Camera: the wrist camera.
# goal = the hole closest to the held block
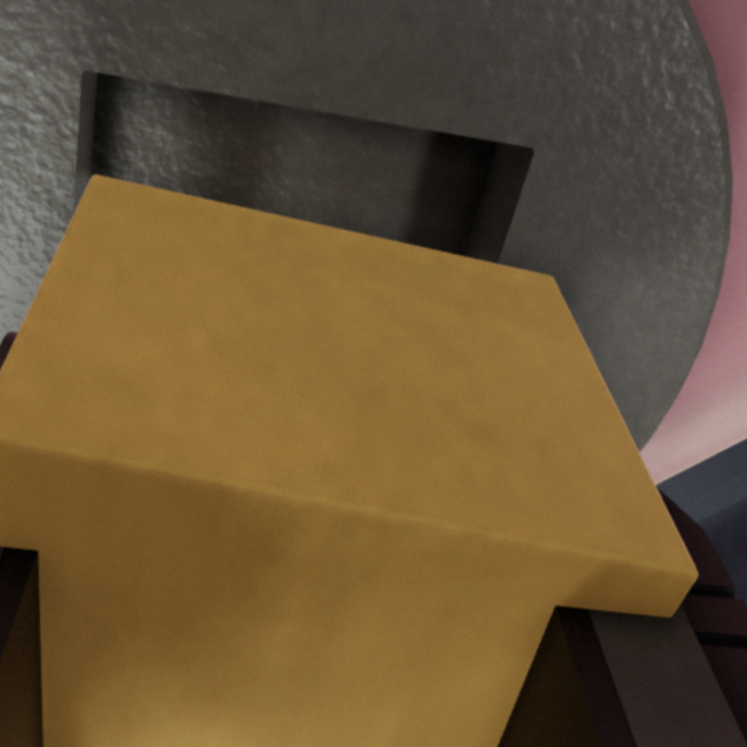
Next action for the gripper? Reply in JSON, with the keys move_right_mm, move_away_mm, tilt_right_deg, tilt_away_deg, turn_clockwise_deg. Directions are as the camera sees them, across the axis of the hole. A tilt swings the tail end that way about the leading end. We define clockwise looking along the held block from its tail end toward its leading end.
{"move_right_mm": 0.1, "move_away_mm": -0.1, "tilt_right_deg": 2, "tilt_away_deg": -1, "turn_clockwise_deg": -3}
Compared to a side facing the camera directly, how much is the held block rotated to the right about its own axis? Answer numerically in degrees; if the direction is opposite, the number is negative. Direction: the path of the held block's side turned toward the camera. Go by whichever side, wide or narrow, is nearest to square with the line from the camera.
+12
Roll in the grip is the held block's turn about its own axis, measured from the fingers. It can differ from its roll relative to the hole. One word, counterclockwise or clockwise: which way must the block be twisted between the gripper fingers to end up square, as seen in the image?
counterclockwise
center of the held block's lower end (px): (277, 411)
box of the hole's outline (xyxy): [59, 69, 535, 494]
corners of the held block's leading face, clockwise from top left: (91, 171), (554, 275), (417, 591), (50, 523)
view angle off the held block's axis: 32°
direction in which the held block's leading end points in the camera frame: [0.03, -0.60, 0.80]
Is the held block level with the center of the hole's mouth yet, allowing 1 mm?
no
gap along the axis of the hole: 18.9 mm
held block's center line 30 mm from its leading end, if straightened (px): (288, 681)
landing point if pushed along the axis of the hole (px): (274, 311)
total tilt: 2°
